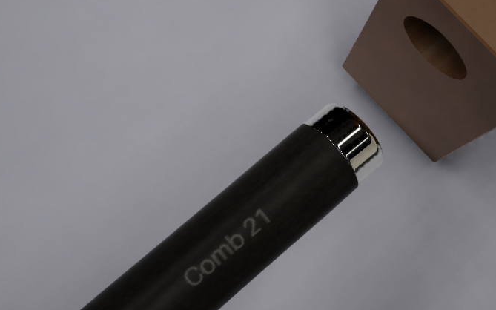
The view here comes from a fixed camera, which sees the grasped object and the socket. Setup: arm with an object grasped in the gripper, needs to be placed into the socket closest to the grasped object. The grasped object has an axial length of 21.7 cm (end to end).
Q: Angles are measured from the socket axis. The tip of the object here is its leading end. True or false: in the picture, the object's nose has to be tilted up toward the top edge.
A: True
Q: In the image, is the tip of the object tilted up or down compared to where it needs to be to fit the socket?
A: down
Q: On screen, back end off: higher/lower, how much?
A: Higher, 2°
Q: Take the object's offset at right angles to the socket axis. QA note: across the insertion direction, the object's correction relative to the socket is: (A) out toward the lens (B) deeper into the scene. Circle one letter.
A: A
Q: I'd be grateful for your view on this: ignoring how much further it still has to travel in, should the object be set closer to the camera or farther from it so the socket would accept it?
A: closer
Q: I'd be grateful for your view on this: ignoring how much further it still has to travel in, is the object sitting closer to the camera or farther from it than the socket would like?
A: farther
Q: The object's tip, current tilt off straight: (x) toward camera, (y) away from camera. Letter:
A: y
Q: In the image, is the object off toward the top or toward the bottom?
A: Bottom
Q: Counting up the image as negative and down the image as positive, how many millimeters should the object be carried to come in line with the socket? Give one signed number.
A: -2.0 mm
